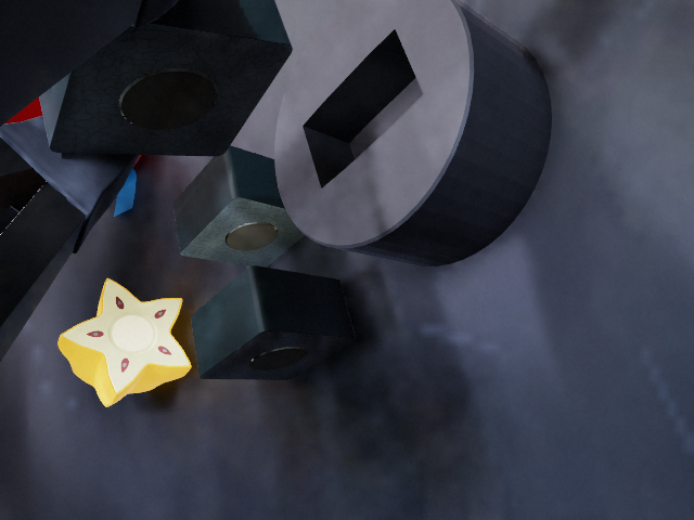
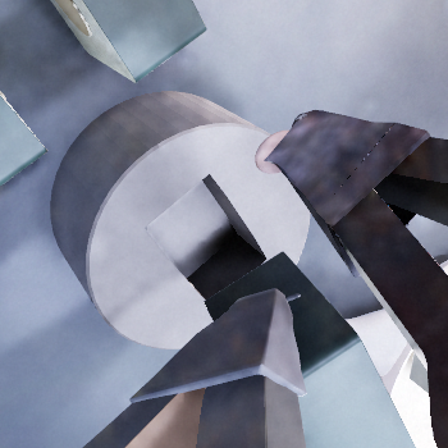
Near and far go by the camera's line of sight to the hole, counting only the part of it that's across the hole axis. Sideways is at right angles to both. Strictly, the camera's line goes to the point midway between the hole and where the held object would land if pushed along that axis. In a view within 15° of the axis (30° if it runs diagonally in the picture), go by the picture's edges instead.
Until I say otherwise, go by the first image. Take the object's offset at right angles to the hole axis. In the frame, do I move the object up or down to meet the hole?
up

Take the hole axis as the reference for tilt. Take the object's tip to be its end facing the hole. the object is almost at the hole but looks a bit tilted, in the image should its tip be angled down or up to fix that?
its tip should be angled down.

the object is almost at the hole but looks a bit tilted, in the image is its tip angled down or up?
its tip is angled up.

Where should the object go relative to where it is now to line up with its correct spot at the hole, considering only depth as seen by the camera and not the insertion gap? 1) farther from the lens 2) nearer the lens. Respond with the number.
1

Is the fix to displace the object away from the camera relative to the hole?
Yes

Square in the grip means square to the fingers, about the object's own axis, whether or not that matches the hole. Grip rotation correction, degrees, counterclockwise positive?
+7°

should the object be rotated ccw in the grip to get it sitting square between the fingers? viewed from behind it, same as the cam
yes

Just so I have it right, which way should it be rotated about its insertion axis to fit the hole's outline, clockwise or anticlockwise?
Anticlockwise

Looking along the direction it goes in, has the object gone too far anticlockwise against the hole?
No

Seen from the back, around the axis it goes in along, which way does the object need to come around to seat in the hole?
Counterclockwise
